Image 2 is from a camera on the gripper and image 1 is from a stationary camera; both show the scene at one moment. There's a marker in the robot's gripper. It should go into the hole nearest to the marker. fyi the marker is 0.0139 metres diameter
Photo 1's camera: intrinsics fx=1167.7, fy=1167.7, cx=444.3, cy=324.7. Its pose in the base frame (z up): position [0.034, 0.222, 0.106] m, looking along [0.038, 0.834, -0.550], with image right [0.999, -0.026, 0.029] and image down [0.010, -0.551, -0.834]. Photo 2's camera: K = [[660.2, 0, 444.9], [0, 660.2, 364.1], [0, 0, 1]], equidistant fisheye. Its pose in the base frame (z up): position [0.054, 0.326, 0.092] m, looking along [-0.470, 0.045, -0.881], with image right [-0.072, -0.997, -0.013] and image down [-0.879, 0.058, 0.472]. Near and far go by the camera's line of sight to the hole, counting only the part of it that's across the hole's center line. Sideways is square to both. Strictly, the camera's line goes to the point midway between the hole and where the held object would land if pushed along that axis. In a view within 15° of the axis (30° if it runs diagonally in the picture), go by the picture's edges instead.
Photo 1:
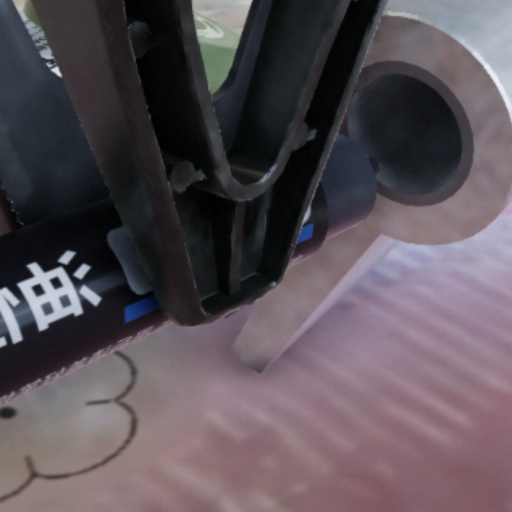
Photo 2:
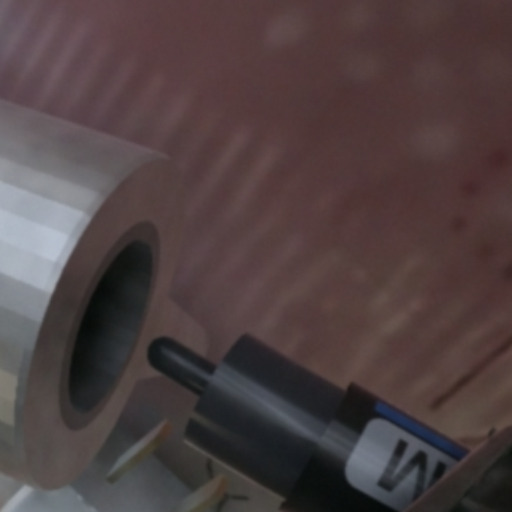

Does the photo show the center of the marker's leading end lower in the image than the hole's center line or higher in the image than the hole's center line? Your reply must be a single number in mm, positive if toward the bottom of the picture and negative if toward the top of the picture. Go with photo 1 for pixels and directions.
0.6
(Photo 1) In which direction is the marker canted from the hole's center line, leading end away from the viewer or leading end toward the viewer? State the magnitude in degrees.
1.0° toward
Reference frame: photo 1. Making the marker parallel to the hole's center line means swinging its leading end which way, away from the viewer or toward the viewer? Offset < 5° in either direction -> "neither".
neither
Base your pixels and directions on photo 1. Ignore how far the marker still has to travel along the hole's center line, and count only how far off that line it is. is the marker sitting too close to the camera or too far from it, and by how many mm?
too far from the camera, 4.4 mm
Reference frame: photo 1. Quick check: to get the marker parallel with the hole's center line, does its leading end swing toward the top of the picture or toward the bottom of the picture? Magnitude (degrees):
10.1° up
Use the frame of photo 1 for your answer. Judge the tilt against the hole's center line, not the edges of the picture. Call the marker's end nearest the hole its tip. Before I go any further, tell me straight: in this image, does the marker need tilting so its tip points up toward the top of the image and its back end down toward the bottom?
Yes
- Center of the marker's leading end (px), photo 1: (374, 164)
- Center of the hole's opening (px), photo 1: (403, 135)
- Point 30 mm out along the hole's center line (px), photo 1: (273, 238)
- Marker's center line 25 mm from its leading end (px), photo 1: (240, 220)
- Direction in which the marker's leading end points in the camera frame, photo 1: [0.54, -0.35, 0.76]
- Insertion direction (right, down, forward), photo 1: [0.43, -0.49, 0.76]
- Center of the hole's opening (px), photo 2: (112, 326)
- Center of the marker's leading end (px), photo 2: (149, 344)
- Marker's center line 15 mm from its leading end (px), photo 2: (285, 427)
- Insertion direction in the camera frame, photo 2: [-0.92, -0.35, -0.17]
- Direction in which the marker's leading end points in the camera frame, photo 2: [-0.85, -0.51, -0.13]
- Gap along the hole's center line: 2.6 mm
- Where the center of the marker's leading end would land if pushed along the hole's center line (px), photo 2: (125, 335)
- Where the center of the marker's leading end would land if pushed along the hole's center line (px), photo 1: (384, 156)
